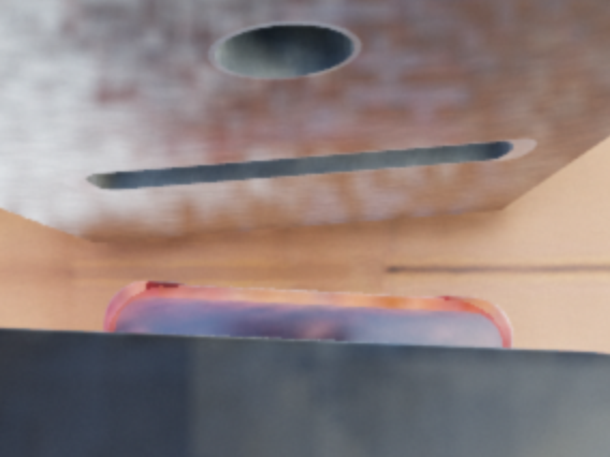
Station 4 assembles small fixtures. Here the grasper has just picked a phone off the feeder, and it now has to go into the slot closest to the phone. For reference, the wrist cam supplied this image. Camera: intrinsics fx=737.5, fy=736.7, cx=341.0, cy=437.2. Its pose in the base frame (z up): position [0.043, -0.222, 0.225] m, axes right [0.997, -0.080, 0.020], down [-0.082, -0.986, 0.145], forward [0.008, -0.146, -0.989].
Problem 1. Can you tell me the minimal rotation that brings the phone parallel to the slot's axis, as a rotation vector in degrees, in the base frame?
[2, 0, 7]

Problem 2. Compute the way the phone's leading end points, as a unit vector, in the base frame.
[0.13, 0.99, -0.04]

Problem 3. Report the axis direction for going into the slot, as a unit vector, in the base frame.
[0.00, 1.00, 0.00]

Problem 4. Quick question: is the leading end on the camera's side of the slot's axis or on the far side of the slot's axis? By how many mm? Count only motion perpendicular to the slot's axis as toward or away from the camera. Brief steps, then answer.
Leading end at (314, 289), slot at (302, 166)
Gap along the axis ≈ 24.0 mm
Pushed straight in, it lands at (303, 160)
Its miss has a component of 5.8 px towards the camera
Scale that way ≈ 1.16 px/mm
Offset = 5.8 / 1.16 = 5.0 mm
=> 5.0 mm to the camera's side

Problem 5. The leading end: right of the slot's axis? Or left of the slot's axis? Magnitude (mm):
0.4 mm right

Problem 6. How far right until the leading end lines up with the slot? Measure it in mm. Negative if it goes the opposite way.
-0.4

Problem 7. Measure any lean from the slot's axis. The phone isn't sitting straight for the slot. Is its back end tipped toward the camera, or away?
Toward

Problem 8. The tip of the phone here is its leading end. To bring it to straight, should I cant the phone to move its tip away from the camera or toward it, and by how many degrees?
Tip toward the camera, 2°

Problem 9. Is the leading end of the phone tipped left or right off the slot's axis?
Right

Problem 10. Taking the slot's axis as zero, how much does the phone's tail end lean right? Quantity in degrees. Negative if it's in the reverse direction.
-7

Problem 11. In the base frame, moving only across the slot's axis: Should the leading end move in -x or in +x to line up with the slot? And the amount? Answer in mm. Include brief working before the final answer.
Move right ≈ -0.4 mm, along [1.00, 0.00, -0.01]
Move away from the camera ≈ 5.0 mm, along [-0.01, 0.00, -1.00]
x: -0.4 × 1.0 + 5.0 × -0.01 = -0.4 mm
=> 0.4 mm -x

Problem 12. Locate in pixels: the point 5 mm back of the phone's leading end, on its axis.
(313, 315)

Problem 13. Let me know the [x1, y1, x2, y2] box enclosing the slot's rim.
[89, 143, 511, 189]

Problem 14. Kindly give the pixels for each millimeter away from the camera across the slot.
1.1

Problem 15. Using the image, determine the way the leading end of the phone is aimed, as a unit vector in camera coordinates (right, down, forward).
[0.05, -0.99, -0.11]

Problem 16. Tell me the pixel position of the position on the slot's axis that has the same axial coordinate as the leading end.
(312, 290)
